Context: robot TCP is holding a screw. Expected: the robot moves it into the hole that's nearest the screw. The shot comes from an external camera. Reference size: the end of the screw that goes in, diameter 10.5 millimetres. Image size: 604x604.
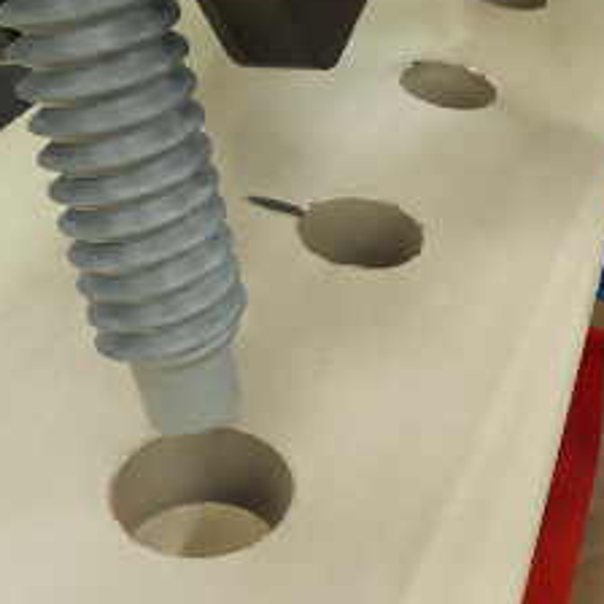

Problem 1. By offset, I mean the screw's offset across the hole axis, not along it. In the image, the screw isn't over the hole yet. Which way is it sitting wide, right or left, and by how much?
Left, 0.8 mm
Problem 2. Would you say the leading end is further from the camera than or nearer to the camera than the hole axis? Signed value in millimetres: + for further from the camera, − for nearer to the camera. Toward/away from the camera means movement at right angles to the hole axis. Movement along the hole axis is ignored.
0.5
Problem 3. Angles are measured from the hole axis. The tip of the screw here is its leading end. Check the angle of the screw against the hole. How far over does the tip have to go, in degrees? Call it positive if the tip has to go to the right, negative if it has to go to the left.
-13.6°
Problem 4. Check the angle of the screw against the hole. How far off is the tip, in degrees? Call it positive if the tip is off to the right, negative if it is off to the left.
+13.6°
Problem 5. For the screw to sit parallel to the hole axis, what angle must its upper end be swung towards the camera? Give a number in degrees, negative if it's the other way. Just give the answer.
11.2
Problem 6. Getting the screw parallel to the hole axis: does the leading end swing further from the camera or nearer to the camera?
Further
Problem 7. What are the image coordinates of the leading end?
x=197, y=410
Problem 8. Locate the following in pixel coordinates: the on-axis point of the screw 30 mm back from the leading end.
x=95, y=35
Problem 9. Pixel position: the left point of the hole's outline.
x=111, y=489
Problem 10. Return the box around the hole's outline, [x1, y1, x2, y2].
[111, 424, 293, 555]
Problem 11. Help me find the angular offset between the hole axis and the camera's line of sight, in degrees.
41.8 deg
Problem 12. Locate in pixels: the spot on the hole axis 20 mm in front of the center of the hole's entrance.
x=212, y=295
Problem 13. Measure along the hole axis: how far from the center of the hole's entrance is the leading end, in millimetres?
8.1 mm
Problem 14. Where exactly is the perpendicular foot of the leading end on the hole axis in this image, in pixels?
x=208, y=414
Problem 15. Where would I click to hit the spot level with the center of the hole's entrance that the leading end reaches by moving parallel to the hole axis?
x=194, y=481
